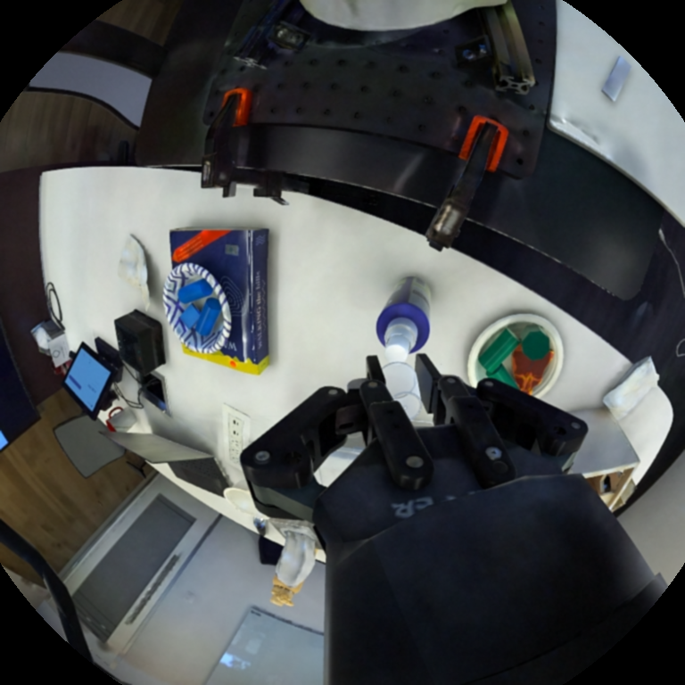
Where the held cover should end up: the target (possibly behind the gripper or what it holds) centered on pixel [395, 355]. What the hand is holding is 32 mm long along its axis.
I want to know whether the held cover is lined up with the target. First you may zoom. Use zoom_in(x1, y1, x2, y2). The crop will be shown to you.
zoom_in(320, 320, 430, 430)
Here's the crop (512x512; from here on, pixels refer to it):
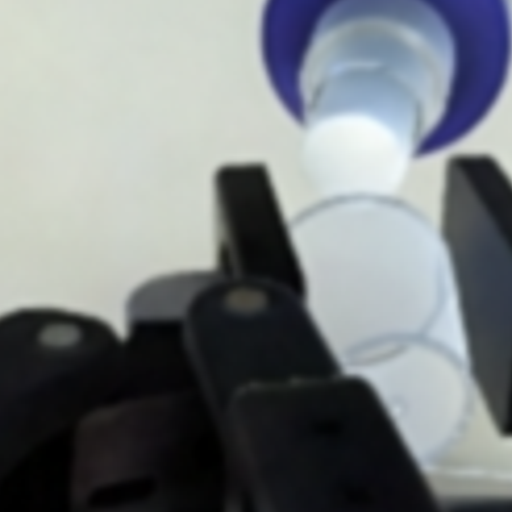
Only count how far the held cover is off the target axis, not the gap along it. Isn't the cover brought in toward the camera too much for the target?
Yes
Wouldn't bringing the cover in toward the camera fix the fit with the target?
No
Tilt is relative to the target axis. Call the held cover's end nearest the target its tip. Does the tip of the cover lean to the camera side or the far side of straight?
It leans to the far side, by 8°.
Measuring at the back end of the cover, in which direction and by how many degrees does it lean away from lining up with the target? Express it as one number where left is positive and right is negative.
-14°
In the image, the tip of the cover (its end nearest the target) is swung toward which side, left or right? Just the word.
left
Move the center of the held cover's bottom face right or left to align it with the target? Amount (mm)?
Left, 4.9 mm
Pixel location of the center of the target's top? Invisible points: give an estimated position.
[351, 164]
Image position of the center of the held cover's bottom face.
[355, 281]
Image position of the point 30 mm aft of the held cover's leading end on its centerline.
[392, 401]
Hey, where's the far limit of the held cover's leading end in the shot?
[334, 365]
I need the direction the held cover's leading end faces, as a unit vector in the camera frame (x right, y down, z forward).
[0.03, -0.33, 0.94]
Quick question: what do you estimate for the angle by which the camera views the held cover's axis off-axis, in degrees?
28 degrees
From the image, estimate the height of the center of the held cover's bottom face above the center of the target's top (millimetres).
39.8 mm
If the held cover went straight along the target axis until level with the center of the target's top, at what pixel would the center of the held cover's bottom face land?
[386, 150]
